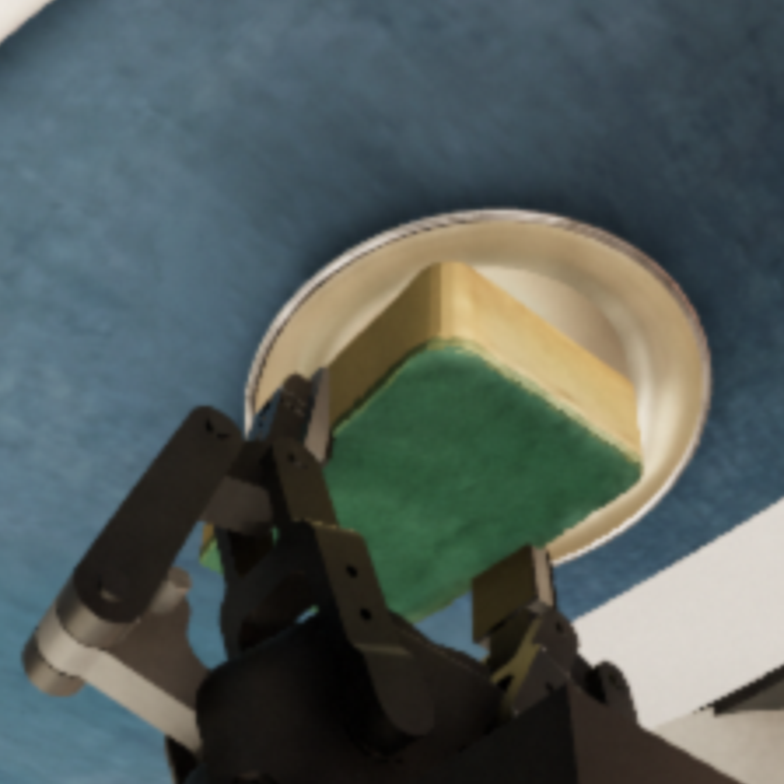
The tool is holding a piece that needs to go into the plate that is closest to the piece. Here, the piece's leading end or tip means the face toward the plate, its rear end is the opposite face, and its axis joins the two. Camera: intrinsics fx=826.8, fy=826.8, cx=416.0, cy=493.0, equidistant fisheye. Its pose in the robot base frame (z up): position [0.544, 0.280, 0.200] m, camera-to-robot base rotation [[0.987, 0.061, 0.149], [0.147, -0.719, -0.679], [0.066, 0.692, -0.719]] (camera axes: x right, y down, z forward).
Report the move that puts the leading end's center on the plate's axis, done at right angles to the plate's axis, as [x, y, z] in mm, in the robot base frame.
[23.3, -5.2, 0.0]
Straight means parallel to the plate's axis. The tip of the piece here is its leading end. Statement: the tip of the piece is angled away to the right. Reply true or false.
true
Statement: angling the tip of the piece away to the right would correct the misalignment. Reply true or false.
false
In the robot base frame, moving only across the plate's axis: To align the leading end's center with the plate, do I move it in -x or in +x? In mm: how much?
+x, 23 mm
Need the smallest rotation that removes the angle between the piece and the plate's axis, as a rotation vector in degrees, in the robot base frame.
[-8, 4, 0]
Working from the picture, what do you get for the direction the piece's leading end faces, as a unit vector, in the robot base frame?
[0.07, 0.15, -0.99]
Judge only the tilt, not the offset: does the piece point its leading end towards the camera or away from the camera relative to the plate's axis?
Towards
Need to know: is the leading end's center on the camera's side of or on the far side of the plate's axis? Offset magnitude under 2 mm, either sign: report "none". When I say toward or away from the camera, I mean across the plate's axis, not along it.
Camera's side
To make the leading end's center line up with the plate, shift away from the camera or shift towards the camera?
Away
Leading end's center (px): (411, 439)
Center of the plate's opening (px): (484, 430)
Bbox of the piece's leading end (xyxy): [207, 243, 646, 567]
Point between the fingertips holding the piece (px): (412, 470)
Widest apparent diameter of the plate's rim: 450 px
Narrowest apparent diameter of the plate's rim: 350 px
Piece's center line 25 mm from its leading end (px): (408, 512)
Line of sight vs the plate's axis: 40 degrees
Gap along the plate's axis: 13 mm
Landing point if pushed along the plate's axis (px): (408, 410)
